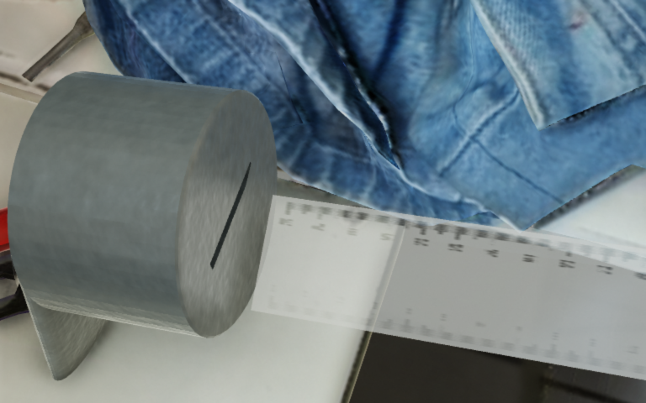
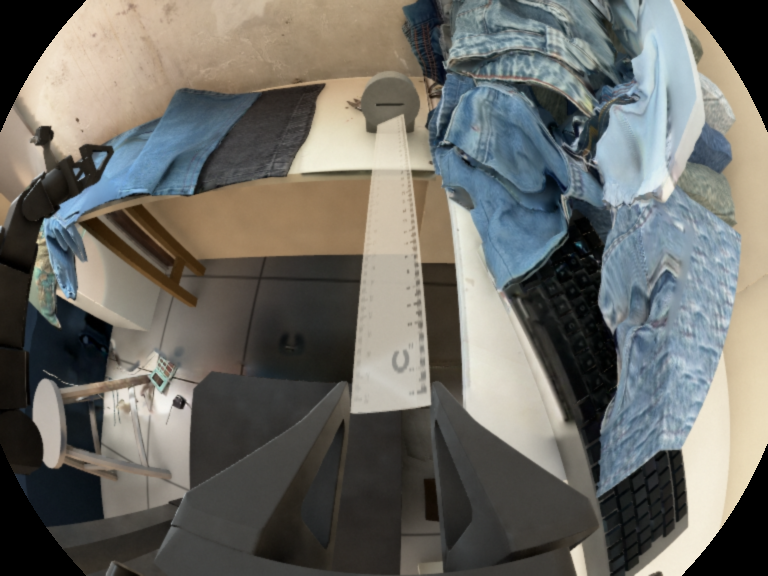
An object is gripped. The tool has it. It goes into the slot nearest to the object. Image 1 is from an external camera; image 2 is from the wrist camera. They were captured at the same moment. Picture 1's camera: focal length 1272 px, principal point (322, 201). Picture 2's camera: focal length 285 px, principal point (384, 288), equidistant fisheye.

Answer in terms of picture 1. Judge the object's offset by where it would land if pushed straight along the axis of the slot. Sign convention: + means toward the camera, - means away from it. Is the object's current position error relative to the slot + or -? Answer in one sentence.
The error is -.
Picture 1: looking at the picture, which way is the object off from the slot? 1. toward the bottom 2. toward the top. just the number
1
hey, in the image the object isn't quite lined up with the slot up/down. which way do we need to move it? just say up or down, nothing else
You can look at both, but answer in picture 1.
up
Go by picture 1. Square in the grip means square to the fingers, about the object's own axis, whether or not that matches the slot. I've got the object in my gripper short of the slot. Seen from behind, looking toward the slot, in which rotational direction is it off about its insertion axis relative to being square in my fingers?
Counter-clockwise
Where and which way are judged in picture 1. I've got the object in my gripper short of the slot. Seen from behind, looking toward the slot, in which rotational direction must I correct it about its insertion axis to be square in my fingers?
Clockwise
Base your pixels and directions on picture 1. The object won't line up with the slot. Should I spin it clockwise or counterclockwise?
Spin it 25° clockwise.
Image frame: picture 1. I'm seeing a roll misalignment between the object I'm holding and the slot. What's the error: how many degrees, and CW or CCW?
25° CCW
